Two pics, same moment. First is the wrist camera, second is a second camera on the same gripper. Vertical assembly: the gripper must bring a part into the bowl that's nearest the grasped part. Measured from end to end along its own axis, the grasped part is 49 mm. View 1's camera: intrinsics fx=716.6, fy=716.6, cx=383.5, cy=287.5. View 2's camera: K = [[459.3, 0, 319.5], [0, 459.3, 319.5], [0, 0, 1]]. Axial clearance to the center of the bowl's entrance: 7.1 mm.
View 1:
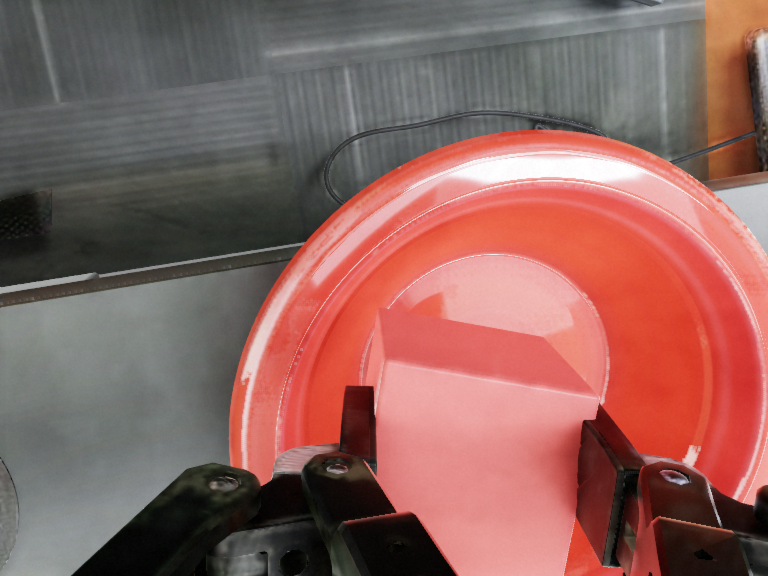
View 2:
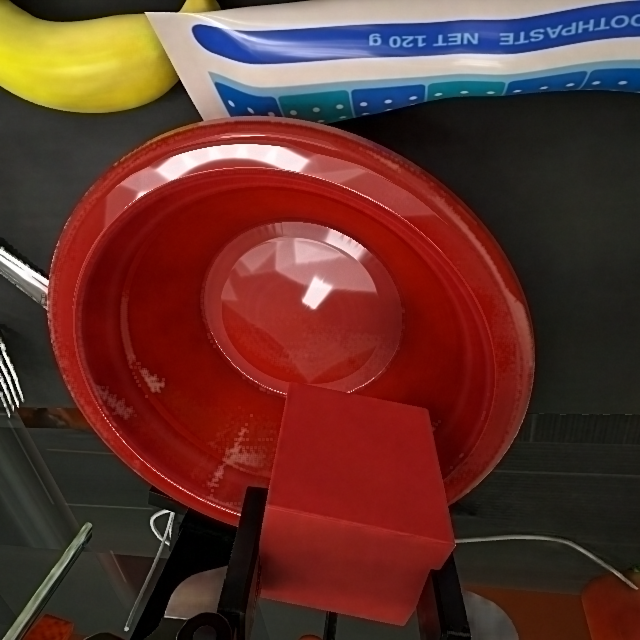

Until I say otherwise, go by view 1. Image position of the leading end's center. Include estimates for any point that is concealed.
(447, 402)
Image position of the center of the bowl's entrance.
(533, 437)
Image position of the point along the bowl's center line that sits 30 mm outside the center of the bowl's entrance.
(573, 487)
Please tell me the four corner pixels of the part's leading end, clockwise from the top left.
(378, 306), (549, 337), (513, 493), (347, 465)
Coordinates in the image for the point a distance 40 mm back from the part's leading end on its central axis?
(470, 459)
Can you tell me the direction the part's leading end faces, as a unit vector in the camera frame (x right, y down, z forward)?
[-0.04, -0.16, 0.99]
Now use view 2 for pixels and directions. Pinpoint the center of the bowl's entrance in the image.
(272, 384)
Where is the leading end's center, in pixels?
(345, 441)
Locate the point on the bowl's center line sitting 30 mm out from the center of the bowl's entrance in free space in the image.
(247, 443)
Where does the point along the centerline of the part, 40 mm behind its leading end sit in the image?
(342, 549)
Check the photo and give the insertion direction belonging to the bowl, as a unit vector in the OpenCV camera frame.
[0.16, -0.48, 0.86]
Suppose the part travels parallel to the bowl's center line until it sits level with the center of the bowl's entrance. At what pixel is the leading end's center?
(347, 427)
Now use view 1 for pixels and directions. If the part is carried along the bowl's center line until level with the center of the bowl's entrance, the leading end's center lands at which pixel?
(441, 392)
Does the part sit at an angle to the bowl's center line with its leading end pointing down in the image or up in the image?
down
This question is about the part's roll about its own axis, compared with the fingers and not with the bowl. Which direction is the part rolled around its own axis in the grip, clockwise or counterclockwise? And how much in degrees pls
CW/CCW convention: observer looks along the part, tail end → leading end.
clockwise, 7.9°
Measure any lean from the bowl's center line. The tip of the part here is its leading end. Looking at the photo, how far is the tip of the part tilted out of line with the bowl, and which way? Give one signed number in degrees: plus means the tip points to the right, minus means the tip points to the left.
5.6°
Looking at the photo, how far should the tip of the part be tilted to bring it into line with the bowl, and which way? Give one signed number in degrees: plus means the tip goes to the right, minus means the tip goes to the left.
-5.6°
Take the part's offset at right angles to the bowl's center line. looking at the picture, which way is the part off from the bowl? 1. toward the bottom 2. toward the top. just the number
2
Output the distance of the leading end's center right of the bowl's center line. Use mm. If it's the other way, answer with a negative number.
-28.2
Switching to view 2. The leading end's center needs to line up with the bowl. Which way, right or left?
left
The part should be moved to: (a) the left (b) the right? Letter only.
a
